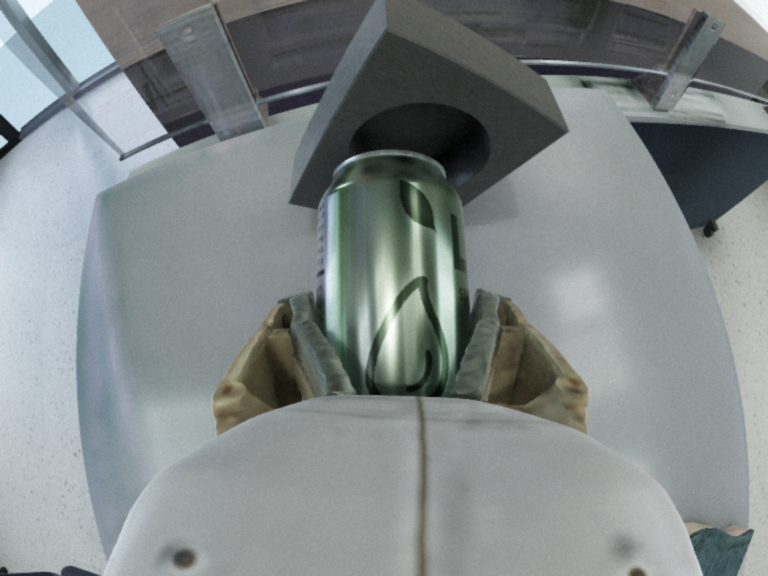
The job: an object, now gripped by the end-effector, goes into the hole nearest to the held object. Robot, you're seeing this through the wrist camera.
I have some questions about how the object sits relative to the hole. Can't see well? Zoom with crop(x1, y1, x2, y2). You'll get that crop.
crop(140, 60, 600, 520)
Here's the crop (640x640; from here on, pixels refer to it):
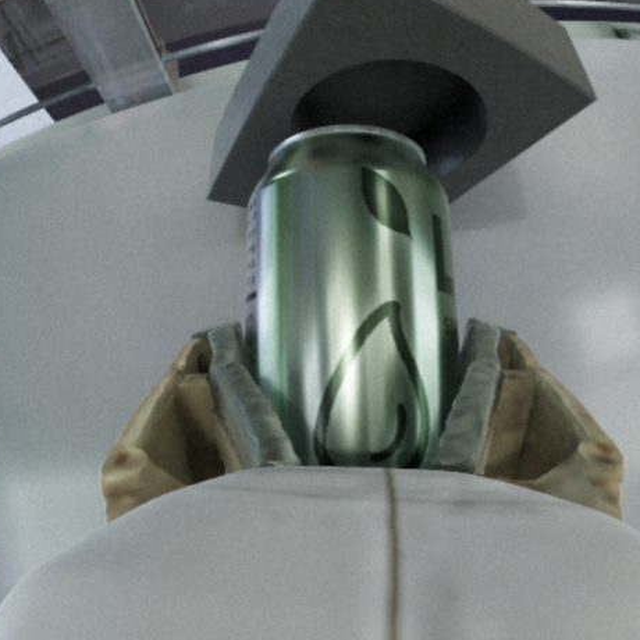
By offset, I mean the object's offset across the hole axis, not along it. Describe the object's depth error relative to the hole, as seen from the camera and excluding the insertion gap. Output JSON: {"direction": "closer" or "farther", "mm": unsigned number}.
{"direction": "closer", "mm": 1.7}
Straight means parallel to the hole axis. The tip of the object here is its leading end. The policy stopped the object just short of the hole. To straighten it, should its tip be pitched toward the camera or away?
Its tip should be pitched away from the camera.
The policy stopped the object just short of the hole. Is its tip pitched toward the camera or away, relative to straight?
Its tip is pitched toward the camera.
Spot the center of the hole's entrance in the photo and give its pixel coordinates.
x=389, y=132
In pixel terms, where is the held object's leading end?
x=346, y=164
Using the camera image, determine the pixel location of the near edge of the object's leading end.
x=339, y=123
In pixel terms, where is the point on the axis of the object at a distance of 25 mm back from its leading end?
x=348, y=233
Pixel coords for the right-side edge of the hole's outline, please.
x=487, y=131
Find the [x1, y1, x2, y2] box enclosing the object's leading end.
[268, 123, 424, 195]
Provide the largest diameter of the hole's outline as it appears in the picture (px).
199
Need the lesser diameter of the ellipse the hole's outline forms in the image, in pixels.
126
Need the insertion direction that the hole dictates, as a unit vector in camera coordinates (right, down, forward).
[-0.02, -0.95, 0.31]
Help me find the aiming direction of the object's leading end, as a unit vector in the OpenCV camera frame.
[-0.02, -0.99, 0.16]
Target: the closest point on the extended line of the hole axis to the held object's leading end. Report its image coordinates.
x=392, y=165
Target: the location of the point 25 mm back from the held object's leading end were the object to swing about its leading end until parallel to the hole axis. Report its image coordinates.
x=348, y=228
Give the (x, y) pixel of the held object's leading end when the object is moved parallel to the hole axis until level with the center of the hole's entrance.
x=345, y=132
